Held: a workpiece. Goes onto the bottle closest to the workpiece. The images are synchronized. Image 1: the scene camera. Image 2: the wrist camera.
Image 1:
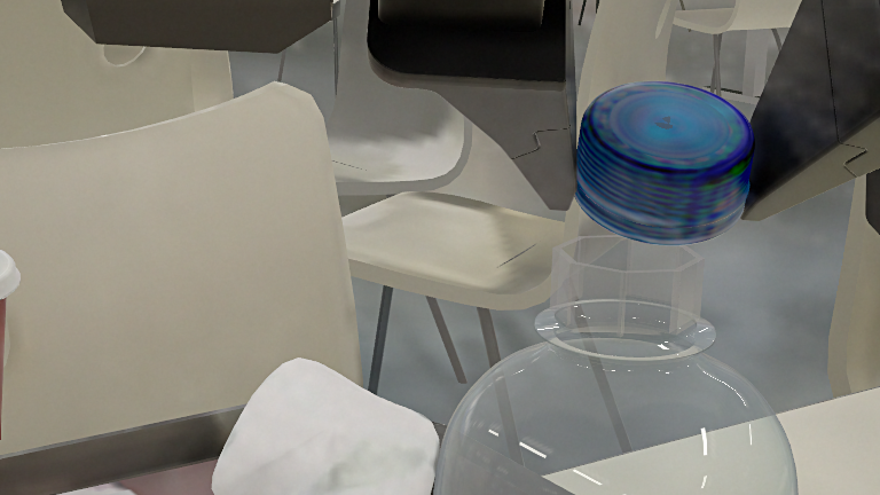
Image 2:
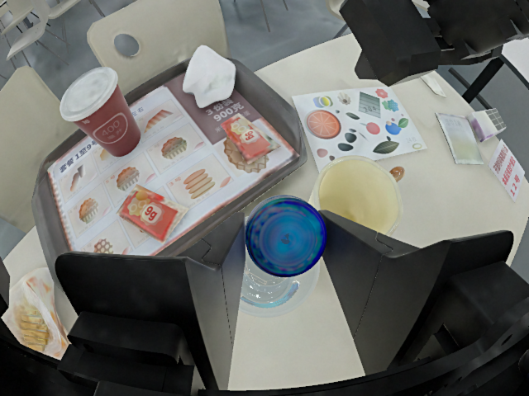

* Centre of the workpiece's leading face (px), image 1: (657, 193)
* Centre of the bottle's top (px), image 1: (627, 252)
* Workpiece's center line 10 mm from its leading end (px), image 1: (664, 149)
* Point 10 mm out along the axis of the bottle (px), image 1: (631, 199)
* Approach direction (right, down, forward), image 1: [-0.03, 0.97, 0.26]
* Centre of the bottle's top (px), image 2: (269, 254)
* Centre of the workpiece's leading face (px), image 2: (282, 231)
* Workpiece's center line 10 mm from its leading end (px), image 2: (285, 236)
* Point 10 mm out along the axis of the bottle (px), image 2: (269, 252)
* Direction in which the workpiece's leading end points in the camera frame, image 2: [-0.06, -0.06, 1.00]
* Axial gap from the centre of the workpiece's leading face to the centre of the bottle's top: 9.4 mm
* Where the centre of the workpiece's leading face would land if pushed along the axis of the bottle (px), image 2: (280, 236)
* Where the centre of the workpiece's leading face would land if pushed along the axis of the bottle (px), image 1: (654, 241)

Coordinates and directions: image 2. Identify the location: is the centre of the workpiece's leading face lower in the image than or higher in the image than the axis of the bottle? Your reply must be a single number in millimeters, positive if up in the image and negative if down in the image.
8.9

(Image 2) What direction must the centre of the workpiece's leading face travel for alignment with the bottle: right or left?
Left

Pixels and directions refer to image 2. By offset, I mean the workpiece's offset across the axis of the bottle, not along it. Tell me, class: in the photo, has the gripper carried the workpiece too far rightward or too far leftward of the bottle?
It has carried it too far rightward.

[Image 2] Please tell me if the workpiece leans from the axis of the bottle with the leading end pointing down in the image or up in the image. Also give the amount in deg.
23° up

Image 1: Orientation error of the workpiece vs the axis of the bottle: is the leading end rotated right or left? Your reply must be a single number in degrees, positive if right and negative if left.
-4

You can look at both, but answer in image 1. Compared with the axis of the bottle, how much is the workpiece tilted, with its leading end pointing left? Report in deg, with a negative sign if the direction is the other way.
4
